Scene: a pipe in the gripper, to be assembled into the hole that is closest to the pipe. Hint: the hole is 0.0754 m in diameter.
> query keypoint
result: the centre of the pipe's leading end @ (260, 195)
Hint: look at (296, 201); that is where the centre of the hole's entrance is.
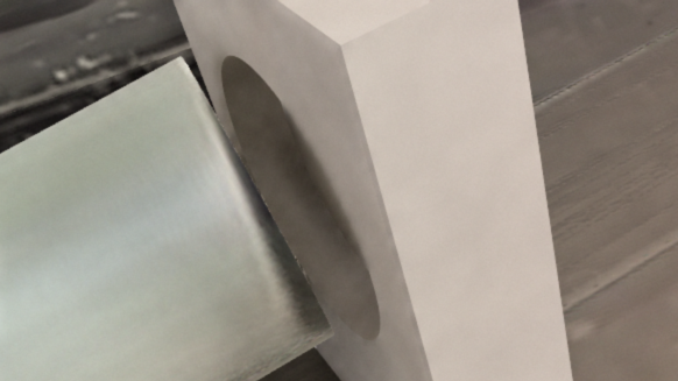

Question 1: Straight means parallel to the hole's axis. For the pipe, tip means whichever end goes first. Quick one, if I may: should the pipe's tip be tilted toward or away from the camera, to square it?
Away

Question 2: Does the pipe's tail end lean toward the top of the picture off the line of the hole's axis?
no

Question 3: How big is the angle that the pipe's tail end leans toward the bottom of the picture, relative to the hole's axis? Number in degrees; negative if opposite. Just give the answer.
+2
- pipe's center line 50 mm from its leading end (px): (70, 302)
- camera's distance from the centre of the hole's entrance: 23.3 cm
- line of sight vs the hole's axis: 78°
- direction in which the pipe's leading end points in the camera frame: [0.86, -0.49, 0.12]
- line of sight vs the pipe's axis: 88°
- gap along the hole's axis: 6.9 mm
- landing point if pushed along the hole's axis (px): (286, 182)
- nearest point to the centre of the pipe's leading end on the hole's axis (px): (271, 214)
